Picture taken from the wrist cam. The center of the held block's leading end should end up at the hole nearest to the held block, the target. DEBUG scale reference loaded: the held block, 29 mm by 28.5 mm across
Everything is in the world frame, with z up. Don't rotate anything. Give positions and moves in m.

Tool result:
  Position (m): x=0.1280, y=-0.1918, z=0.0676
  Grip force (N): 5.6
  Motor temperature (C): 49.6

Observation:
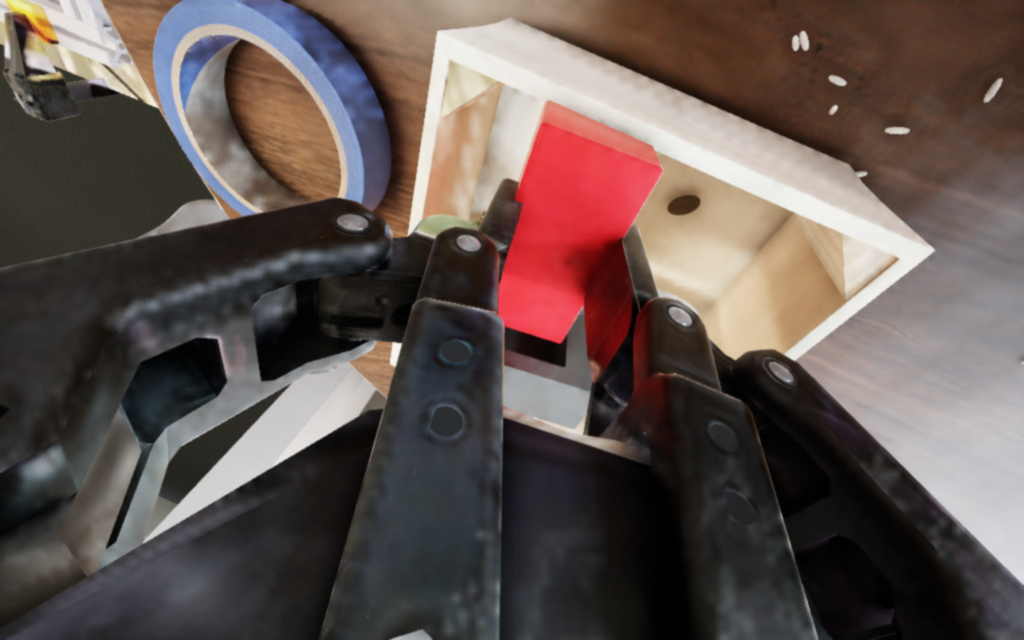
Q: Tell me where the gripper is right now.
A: x=0.1280, y=-0.1918, z=0.0676
